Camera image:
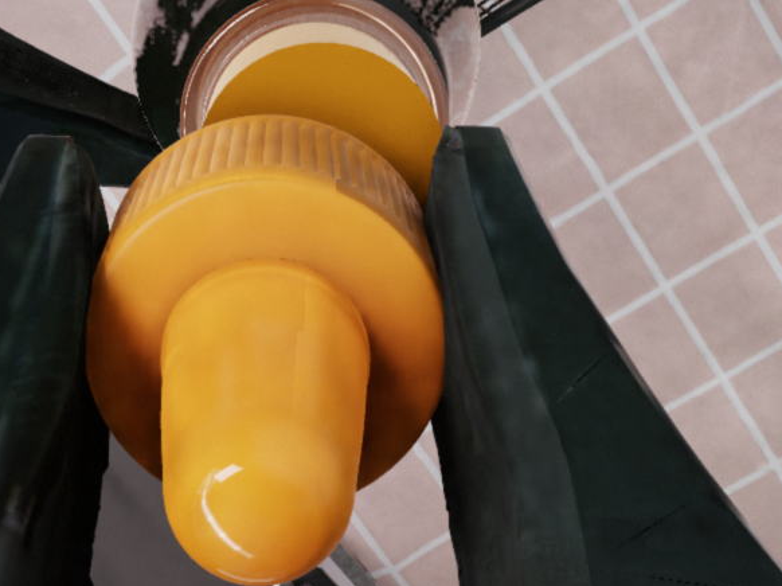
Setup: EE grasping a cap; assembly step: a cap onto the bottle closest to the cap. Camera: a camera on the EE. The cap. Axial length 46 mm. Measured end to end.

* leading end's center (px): [269, 275]
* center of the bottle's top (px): [320, 168]
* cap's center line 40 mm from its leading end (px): [256, 483]
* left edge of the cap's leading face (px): [106, 279]
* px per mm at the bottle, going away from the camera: 9.6
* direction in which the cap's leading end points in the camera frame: [0.02, -0.29, 0.96]
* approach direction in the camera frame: [0.02, -0.31, 0.95]
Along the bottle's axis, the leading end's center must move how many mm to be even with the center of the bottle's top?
Can't tell exactly from nearly end-on: about 4 to 16 mm. A look from the side would settle it.
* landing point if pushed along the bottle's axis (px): [270, 248]
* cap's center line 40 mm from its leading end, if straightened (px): [260, 496]
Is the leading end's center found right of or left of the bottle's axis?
left
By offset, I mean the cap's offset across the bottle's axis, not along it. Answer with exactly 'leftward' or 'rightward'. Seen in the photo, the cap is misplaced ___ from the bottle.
leftward
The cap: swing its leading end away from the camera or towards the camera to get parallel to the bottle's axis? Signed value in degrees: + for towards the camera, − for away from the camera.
+1
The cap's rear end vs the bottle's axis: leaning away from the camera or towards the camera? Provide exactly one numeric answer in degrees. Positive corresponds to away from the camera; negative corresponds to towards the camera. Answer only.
-1
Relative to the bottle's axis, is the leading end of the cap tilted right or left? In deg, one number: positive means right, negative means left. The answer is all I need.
0
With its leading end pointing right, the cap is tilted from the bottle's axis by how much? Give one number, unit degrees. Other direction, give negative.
0
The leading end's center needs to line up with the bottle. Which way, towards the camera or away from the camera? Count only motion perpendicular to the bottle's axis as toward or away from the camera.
towards
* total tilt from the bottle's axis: 1°
